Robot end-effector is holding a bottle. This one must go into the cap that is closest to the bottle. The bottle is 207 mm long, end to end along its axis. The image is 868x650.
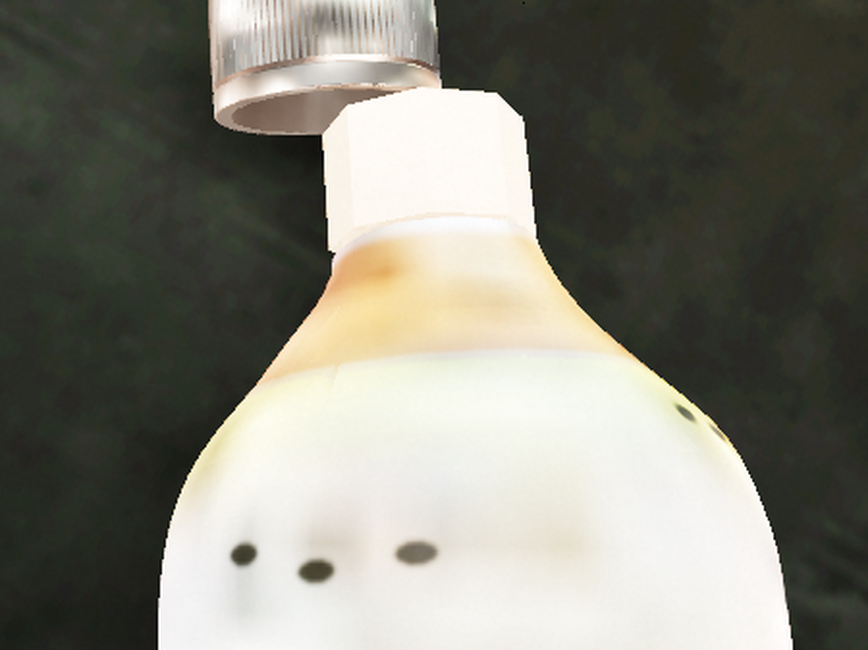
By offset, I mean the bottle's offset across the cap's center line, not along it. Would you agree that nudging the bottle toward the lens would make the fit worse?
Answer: Yes

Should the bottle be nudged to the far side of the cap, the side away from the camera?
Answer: Yes

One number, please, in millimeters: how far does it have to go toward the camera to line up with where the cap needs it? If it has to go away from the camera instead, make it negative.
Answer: -10 mm

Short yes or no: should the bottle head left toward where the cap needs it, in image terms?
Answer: Yes

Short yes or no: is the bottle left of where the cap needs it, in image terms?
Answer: No

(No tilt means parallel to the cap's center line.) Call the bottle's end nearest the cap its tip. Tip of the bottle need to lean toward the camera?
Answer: Yes

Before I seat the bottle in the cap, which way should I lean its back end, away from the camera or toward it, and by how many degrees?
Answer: Away from the camera, by 10 degrees.
